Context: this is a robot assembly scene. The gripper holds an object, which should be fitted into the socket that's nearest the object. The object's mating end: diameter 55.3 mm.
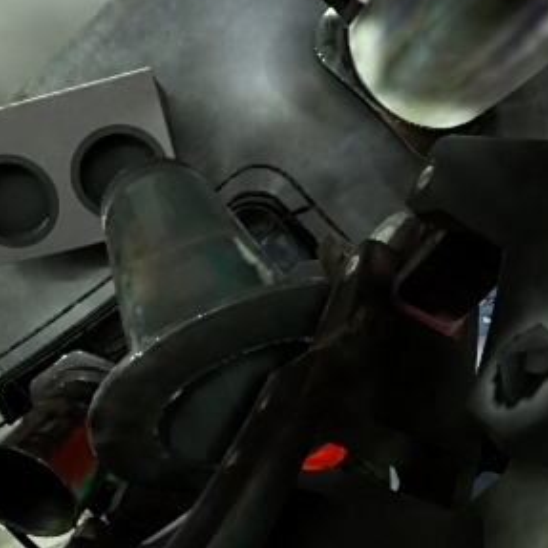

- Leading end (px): (158, 210)
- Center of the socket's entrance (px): (120, 174)
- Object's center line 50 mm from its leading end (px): (184, 267)
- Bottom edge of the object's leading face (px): (157, 259)
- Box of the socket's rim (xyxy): [79, 133, 161, 213]
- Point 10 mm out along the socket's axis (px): (121, 178)
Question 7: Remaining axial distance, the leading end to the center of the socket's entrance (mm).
Hard to tell at this size: probably 66 to 97 mm. A closer look would settle it.
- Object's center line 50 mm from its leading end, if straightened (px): (176, 254)
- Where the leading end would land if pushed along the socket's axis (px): (140, 166)
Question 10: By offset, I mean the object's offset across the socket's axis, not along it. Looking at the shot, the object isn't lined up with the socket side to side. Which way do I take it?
Left
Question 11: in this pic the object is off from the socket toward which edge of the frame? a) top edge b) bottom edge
a
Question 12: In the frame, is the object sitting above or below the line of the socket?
Above
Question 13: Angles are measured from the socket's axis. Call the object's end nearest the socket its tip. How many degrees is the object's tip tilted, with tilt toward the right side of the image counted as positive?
-3°
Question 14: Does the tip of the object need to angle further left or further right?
Further right
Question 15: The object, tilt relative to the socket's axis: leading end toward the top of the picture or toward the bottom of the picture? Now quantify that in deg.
Up, 7°
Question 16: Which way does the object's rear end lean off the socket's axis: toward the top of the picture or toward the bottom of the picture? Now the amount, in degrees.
Down, 7°
